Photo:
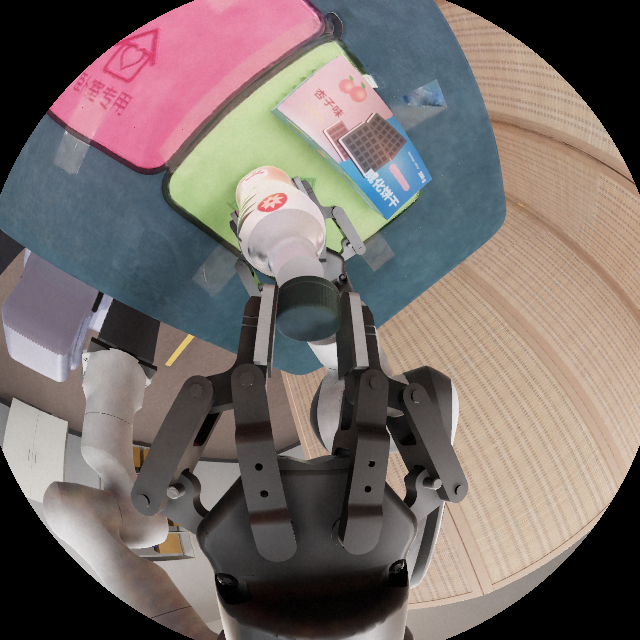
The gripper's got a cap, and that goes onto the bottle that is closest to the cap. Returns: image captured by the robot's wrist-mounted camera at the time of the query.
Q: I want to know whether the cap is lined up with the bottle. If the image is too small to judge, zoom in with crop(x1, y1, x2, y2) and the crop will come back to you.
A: crop(260, 250, 360, 350)
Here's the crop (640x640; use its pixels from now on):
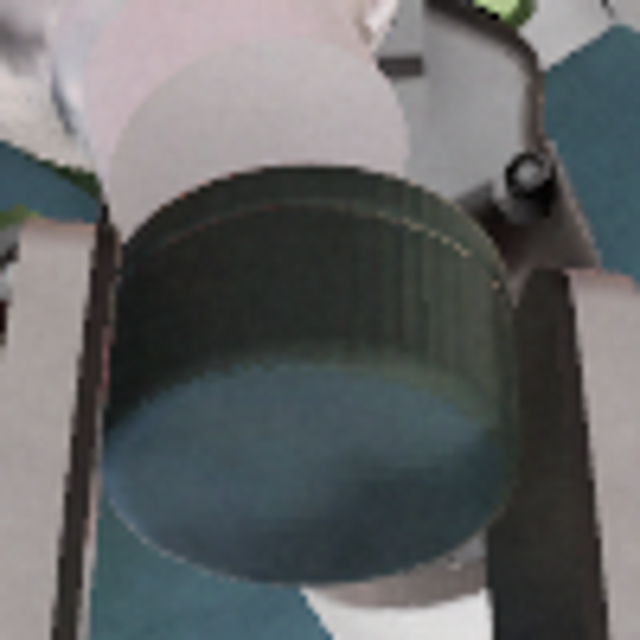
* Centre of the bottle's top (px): (260, 173)
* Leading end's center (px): (308, 303)
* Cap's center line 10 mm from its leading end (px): (309, 405)
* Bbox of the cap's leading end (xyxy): [106, 159, 510, 421]
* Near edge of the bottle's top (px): (210, 54)
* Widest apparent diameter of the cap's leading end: 404 px
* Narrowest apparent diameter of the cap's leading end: 262 px
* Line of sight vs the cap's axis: 50 deg
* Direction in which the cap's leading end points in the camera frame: [-0.04, -0.82, 0.57]
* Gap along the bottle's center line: 17.1 mm
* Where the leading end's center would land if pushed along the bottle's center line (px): (255, 177)
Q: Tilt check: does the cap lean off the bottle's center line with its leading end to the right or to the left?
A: Right
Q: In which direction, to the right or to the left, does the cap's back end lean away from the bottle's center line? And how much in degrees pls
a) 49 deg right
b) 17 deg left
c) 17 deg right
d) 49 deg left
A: b
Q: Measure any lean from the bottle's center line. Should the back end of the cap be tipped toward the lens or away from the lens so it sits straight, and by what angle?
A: Toward the lens, 3°
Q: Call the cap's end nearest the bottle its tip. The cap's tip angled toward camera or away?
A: toward
